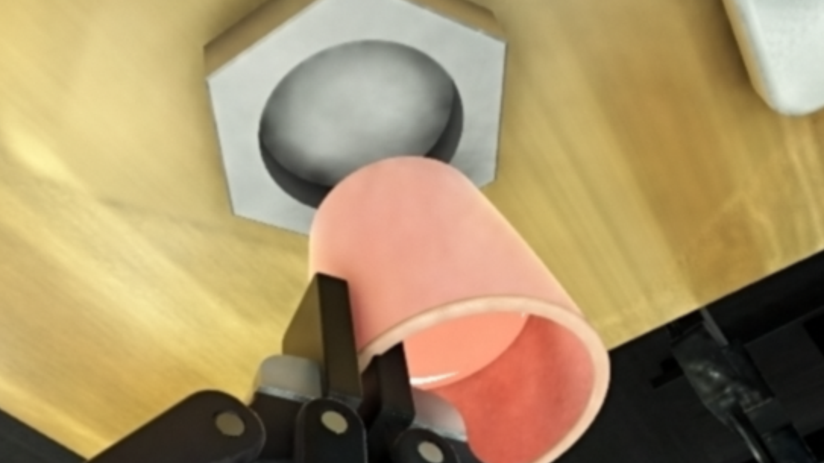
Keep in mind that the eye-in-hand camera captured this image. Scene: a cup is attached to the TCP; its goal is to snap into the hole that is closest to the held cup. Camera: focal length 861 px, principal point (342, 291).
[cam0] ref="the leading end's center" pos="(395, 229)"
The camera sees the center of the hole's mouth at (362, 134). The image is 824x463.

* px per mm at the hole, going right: 3.8
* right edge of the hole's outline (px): (462, 106)
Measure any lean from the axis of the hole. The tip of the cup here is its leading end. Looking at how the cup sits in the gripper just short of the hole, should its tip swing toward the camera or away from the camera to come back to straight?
Its tip should swing 4° toward the camera.
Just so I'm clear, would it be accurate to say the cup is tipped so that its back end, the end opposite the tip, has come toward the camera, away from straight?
Yes
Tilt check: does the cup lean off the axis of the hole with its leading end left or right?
left
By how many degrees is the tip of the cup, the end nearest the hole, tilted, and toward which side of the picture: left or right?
4° to the left
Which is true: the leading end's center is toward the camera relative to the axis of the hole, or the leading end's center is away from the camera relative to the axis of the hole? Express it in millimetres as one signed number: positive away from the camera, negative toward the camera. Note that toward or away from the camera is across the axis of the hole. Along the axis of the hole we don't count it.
20.4
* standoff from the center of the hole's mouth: 17.3 mm
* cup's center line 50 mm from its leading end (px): (446, 359)
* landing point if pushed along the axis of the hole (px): (384, 189)
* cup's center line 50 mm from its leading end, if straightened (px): (433, 372)
